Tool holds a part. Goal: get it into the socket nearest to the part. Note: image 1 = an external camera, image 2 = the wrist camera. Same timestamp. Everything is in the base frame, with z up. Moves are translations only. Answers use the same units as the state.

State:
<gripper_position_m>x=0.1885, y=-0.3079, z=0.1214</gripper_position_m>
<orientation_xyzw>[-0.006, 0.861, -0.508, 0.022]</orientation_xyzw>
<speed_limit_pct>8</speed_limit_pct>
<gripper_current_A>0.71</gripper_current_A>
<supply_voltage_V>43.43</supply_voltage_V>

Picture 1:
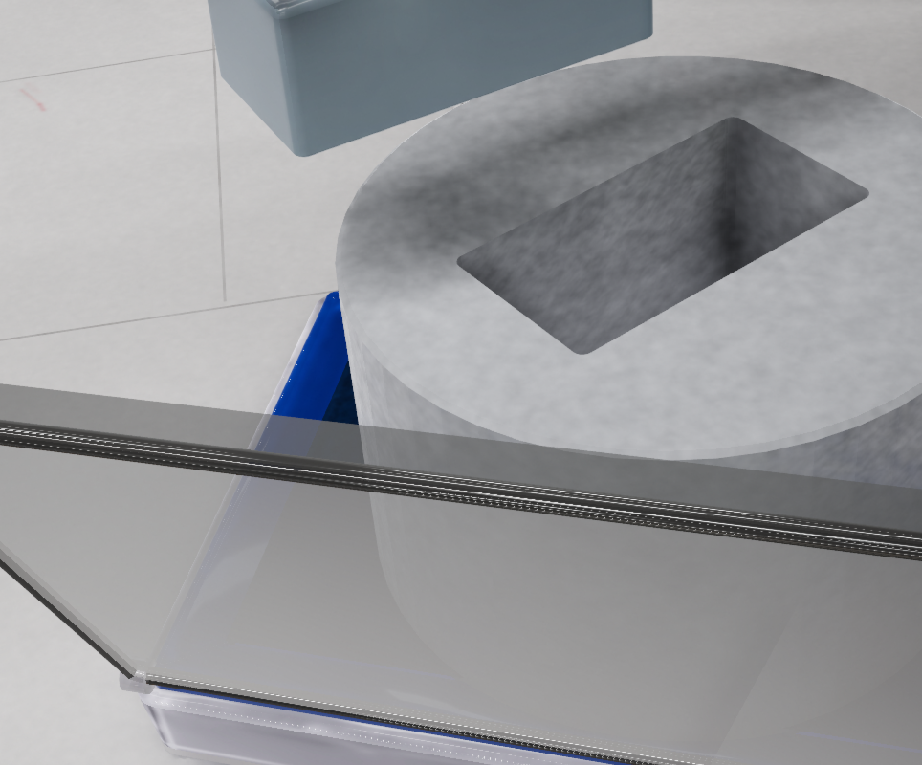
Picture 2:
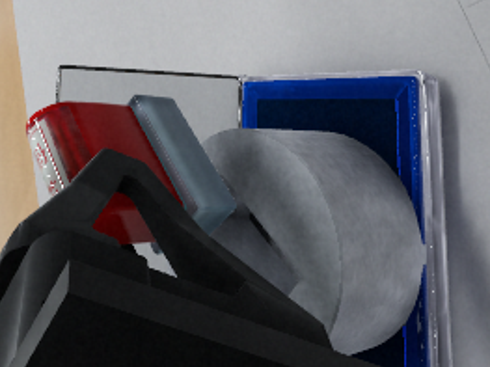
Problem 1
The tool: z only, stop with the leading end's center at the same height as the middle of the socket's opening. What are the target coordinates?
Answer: x=0.1885, y=-0.3079, z=0.0966
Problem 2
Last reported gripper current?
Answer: 0.71 A
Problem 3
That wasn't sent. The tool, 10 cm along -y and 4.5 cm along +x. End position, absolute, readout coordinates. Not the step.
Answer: x=0.2335, y=-0.4079, z=0.1214
